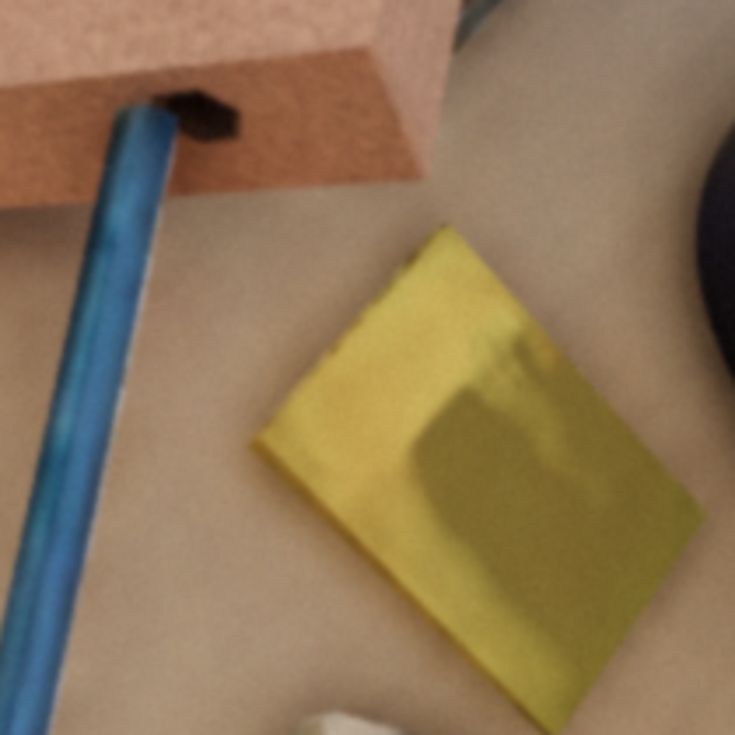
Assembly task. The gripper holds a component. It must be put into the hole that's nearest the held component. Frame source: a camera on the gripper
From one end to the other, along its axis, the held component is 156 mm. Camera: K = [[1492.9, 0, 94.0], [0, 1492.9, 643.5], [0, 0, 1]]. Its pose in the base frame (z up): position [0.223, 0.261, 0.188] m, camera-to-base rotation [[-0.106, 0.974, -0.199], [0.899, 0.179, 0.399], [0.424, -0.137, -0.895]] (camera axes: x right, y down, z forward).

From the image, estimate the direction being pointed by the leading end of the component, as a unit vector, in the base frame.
[-1.00, 0.09, 0.03]
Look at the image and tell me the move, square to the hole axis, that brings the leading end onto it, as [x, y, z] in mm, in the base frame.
[0.5, 4.1, 3.6]
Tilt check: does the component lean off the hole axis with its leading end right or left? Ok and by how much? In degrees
Left, 1°
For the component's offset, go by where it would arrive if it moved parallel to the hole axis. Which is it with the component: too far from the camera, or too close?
Too far from the camera, 1.9 mm.
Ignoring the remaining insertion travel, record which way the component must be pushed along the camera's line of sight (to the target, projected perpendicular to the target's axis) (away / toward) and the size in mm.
Toward, 1.9 mm
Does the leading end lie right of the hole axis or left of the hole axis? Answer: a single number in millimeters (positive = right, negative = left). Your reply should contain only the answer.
-5.2
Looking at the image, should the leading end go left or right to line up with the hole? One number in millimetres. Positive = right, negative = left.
5.2
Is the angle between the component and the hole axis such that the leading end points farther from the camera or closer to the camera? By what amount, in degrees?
Closer, 3°
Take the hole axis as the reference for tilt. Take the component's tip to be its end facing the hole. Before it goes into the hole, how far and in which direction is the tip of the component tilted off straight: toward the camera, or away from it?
3° toward the camera
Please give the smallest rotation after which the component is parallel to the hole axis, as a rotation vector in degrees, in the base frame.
[0, -2, -2]
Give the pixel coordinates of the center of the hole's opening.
(199, 116)
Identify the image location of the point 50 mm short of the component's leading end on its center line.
(56, 548)
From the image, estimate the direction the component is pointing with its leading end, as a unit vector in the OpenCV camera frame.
[0.20, -0.96, 0.20]
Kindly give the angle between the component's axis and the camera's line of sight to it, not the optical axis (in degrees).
59°
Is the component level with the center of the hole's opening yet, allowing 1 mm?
Yes
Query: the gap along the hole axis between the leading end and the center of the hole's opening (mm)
0.4 mm
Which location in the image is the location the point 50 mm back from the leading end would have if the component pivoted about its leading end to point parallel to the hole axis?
(45, 539)
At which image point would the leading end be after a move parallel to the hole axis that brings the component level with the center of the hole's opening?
(151, 114)
